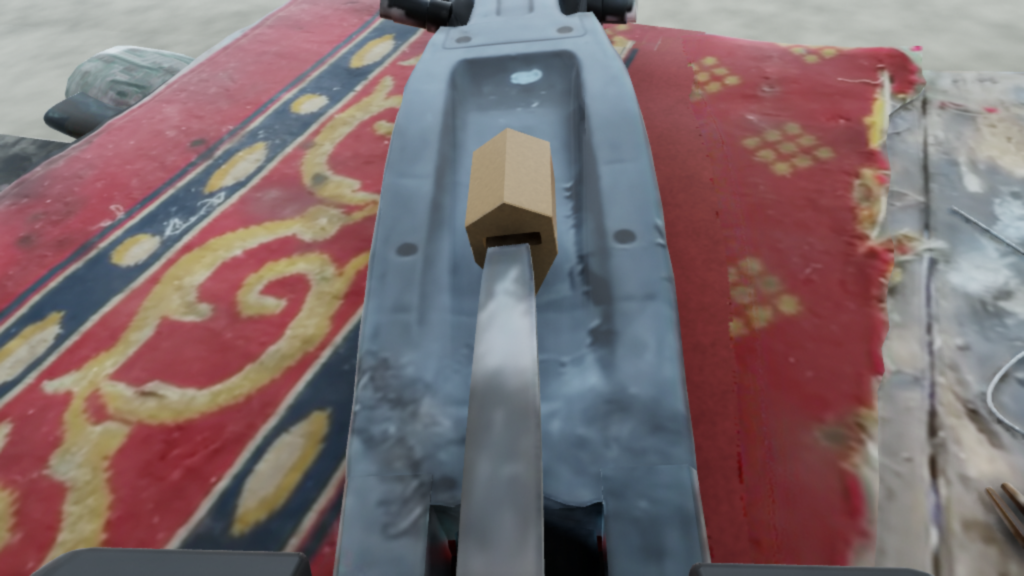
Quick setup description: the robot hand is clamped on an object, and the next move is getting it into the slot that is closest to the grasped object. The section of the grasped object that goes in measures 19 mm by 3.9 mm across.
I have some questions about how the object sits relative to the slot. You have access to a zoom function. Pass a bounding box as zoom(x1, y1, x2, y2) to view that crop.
zoom(390, 160, 650, 420)
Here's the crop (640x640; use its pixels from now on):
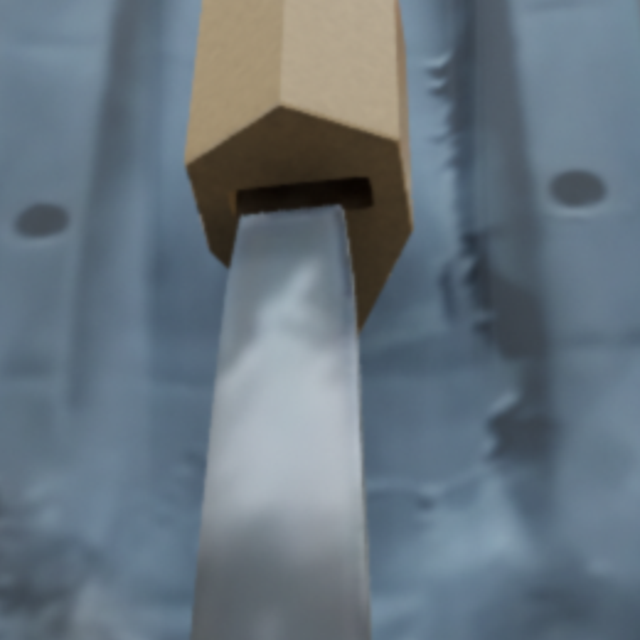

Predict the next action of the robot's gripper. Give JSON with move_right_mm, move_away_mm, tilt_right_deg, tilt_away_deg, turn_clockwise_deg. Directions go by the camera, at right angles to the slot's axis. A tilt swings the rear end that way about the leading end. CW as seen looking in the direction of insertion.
{"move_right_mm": 1.2, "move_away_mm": 5.1, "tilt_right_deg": 0, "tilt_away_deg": -5, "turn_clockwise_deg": 1}

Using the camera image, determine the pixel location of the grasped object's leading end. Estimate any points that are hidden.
(292, 214)

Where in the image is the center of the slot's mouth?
(300, 199)

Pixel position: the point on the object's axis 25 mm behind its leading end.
(287, 353)

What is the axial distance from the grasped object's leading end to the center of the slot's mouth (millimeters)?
8.9

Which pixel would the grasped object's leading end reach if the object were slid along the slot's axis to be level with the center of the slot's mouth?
(293, 173)

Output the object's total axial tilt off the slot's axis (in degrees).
5
